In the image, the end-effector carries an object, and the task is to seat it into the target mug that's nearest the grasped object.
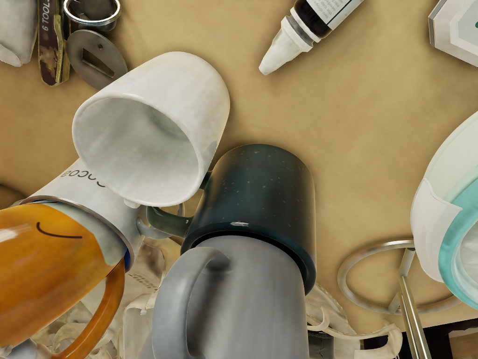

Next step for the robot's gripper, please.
Move the object 5.5 mm away from the camera. Then slide it straight in.
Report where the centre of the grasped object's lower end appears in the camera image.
(243, 271)
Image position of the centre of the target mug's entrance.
(244, 273)
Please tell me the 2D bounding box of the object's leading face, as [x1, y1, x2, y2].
[189, 234, 301, 301]
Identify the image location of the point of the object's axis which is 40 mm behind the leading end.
(231, 334)
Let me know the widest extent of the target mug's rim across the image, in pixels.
125 px
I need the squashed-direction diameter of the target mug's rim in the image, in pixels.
71 px
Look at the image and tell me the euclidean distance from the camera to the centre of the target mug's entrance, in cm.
20.4 cm
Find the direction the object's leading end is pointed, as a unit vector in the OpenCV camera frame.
[0.19, -0.62, 0.76]
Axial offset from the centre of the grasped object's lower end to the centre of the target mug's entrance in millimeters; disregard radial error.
2.7 mm
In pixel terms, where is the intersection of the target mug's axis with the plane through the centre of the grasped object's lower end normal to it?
(244, 276)
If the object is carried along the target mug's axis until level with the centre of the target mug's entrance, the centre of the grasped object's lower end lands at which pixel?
(244, 268)
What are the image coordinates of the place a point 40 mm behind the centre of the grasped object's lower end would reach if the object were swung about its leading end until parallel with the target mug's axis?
(231, 334)
